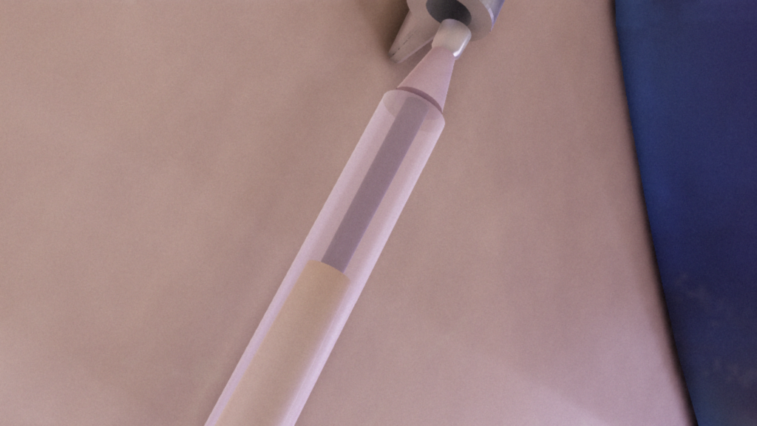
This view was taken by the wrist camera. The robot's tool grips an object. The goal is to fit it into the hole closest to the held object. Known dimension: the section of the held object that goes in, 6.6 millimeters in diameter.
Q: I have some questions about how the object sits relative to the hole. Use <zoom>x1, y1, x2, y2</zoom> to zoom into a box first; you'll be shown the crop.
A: <zoom>300, 0, 530, 230</zoom>
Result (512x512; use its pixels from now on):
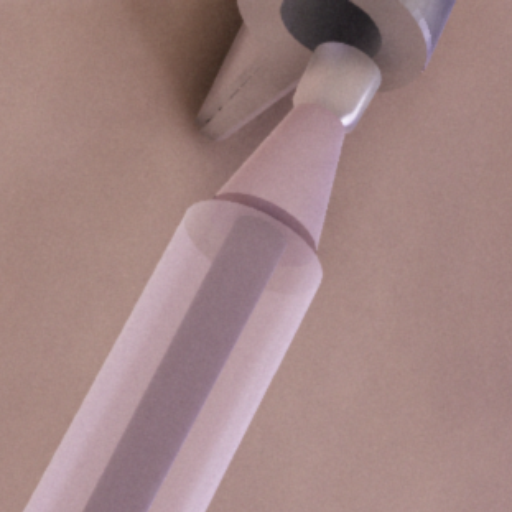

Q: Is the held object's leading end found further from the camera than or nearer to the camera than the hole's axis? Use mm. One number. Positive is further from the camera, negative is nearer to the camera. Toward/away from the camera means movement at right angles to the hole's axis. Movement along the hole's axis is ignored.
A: +2.1

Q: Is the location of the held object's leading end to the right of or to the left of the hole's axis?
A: Right

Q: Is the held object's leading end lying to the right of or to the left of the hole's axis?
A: Right

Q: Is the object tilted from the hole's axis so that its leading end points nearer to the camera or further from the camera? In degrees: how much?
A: Further, 1°

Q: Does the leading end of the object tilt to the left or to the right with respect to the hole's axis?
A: Right

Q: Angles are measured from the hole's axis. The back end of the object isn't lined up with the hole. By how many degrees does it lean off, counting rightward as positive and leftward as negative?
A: -2°

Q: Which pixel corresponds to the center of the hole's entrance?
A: [330, 27]

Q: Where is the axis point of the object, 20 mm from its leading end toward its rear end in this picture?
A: [228, 295]

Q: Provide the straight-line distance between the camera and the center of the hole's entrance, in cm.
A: 13.1 cm

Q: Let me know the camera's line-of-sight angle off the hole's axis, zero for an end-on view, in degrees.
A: 57°

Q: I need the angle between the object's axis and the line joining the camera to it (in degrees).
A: 56°

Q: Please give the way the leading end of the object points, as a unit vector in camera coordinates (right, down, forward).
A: [0.43, -0.83, 0.35]

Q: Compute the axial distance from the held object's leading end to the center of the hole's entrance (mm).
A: 1.1 mm

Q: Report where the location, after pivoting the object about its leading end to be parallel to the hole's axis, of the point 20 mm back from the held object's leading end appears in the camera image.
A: [238, 303]

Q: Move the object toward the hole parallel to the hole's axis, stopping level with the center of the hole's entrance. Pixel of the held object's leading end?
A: [352, 55]
